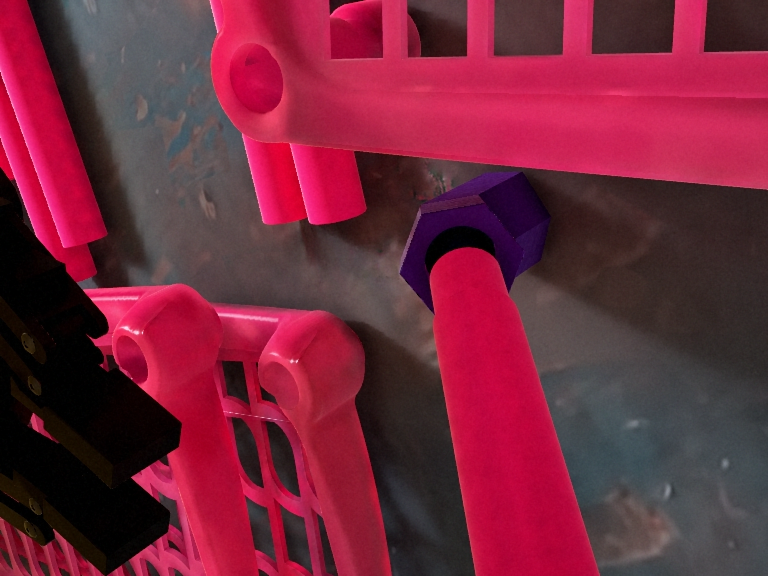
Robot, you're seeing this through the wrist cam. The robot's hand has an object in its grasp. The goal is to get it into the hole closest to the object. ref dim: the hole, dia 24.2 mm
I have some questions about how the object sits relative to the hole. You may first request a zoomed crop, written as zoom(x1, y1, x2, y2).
zoom(300, 150, 580, 430)
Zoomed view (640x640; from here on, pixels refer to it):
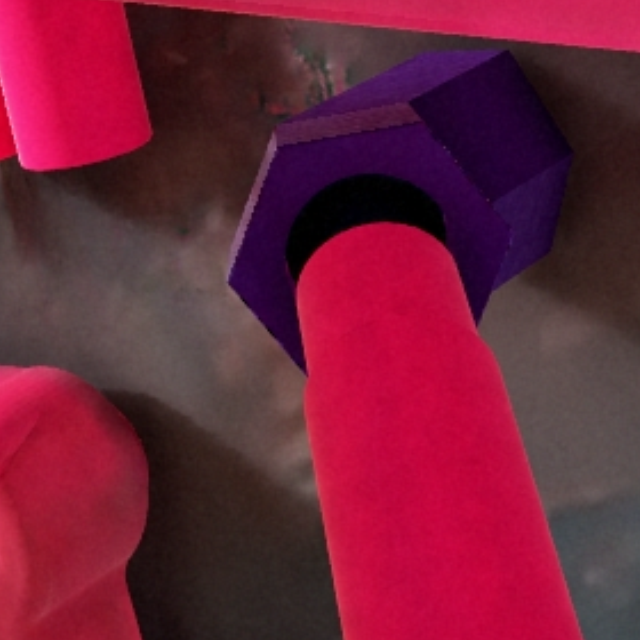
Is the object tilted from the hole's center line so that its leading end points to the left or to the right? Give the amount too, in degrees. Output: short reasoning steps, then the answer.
Leading end at (376, 288)
50 mm back along its center line: (433, 524)
If it were straight, that would be at (400, 362)
The difference has a component of 40.0 px to the right
At about 8.54 px/mm, that's 40.0 / 8.54 = 4.7 mm
Its tail end leans asin(4.7 / 50) = 5° that way, so its leading end points to the left
Answer: 5 degrees left
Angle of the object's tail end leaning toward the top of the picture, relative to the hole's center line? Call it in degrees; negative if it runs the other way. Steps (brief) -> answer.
Leading end at (376, 288)
50 mm back along its center line: (433, 524)
If it were straight, that would be at (400, 362)
The difference has a component of 171.5 px toward the bottom of the picture
At about 8.27 px/mm, that's 171.5 / 8.27 = 20.7 mm
Its tail end leans asin(20.7 / 50) = 24° that way, so its leading end points toward the top of the picture
Answer: -24
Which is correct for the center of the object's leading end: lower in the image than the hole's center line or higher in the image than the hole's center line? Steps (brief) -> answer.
Leading end at (376, 288), hole at (370, 258)
Gap along the axis ≈ 7.2 mm
Pushed straight in, it lands at (374, 279)
Its miss has a component of 21.1 px toward the bottom of the picture
Scale that way ≈ 6.93 px/mm
Offset = 21.1 / 6.93 = 3.0 mm
Answer: lower
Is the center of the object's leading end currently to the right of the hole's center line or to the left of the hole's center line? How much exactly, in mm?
0.6 mm right
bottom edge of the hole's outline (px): (369, 342)
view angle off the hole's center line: 10 degrees
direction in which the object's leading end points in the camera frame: [-0.06, -0.58, 0.82]
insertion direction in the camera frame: [0.03, -0.19, 0.98]
